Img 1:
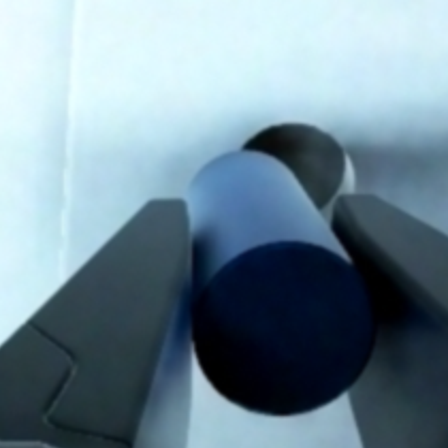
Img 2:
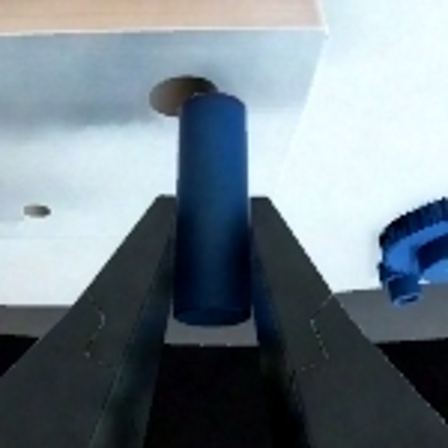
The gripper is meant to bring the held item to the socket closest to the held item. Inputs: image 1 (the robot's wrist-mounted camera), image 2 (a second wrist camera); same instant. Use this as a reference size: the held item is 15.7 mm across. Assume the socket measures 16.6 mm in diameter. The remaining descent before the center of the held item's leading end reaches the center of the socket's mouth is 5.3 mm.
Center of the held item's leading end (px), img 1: x=243, y=209
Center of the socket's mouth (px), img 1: x=292, y=185
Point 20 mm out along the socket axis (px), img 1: x=297, y=224
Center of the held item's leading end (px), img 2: x=212, y=109
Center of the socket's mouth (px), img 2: x=183, y=98
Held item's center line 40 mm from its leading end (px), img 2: x=212, y=275
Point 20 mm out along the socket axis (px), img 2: x=189, y=171
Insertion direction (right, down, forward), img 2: [-0.06, -0.80, 0.59]
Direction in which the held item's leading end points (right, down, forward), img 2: [0.03, -0.83, 0.56]
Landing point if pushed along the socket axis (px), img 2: x=210, y=91
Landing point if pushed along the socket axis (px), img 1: x=244, y=199
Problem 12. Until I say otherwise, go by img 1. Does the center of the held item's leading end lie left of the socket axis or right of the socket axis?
Left
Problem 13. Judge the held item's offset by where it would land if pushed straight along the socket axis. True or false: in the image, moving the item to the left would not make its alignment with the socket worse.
False
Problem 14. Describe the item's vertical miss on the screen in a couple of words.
Too far down
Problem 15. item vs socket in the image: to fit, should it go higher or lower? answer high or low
high
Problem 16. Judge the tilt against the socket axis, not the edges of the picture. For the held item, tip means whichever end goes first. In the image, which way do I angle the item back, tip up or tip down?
Tip up
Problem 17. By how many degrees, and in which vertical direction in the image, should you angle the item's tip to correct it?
2.2° up
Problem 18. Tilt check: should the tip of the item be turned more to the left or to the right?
right
